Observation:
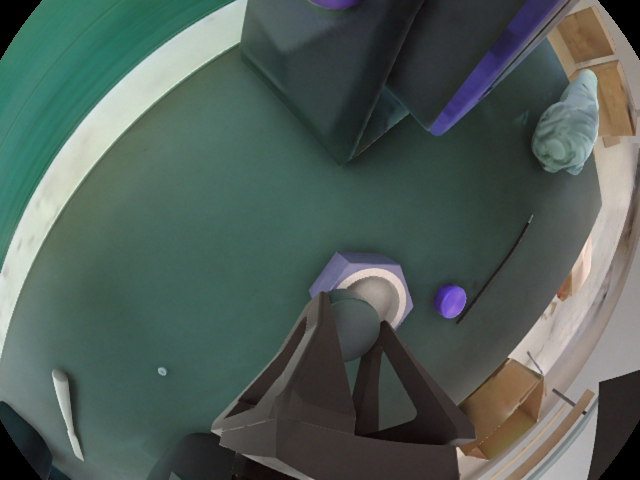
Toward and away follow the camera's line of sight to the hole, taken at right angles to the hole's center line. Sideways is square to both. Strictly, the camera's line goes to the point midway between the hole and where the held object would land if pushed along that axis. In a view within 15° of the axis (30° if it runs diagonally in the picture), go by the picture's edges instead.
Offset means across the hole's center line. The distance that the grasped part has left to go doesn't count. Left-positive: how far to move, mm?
-18 mm
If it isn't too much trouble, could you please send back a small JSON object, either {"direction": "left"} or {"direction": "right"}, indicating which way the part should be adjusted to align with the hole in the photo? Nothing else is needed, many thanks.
{"direction": "right"}
